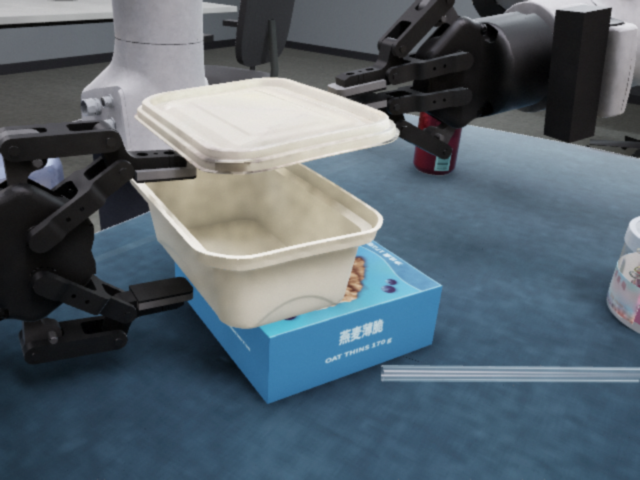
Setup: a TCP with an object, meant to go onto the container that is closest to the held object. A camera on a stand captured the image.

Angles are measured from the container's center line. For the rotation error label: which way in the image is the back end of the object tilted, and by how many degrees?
Left, 6°

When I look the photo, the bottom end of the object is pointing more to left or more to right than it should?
right
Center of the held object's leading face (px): [257, 123]
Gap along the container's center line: 38.9 mm
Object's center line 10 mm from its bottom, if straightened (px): [257, 108]
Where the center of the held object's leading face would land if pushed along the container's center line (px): [256, 177]
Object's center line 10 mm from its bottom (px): [255, 108]

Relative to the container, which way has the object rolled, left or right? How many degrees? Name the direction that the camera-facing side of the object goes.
2 degrees left

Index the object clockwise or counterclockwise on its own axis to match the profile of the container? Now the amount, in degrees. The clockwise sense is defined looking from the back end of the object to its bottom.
2 degrees counterclockwise
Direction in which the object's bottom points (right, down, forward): [0.04, 0.89, 0.45]
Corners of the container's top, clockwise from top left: [113, 159], [267, 142], [404, 225], [208, 267]

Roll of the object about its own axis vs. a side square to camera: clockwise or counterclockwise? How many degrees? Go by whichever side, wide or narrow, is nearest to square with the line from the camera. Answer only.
23 degrees counterclockwise
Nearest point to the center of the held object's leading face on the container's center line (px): [246, 132]

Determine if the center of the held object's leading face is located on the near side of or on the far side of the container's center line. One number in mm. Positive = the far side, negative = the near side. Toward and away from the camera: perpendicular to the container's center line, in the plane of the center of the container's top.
22.5

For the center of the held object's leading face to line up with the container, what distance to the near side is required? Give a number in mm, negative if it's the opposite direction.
22.5
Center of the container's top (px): [245, 189]

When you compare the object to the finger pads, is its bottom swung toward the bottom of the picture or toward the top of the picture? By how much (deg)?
87 degrees down
